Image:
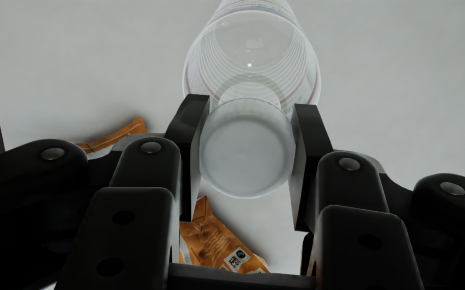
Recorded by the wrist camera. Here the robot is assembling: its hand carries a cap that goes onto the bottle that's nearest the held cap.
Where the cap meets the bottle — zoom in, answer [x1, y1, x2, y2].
[170, 20, 350, 200]
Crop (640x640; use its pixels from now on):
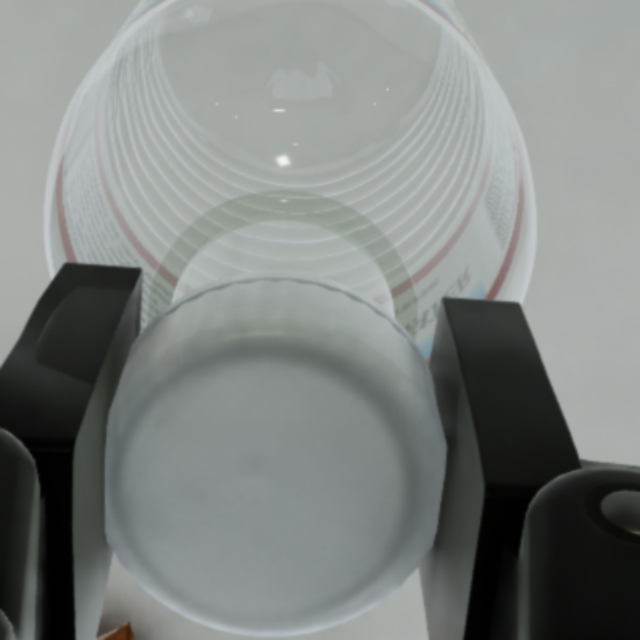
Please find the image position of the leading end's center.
[273, 425]
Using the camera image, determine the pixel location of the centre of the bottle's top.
[281, 327]
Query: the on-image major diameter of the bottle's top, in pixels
273 px
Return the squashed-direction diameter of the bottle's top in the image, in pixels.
253 px
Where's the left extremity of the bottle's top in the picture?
[144, 319]
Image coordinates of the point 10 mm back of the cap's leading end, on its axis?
[271, 468]
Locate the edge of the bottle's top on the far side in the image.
[274, 449]
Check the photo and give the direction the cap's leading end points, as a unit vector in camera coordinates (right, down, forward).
[0.05, -0.36, 0.93]
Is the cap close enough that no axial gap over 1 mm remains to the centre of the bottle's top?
no
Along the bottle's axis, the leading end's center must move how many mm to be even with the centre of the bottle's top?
30.0 mm
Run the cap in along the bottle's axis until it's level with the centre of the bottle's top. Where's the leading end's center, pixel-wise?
[281, 300]
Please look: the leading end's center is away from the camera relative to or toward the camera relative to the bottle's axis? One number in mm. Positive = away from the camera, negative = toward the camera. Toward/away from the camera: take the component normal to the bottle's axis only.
-3.1
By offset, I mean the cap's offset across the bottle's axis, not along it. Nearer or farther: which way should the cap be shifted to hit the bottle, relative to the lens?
Farther
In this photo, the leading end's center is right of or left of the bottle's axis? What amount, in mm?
left, 0.2 mm
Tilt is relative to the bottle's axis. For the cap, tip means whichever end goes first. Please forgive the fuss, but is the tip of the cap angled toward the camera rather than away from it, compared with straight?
No
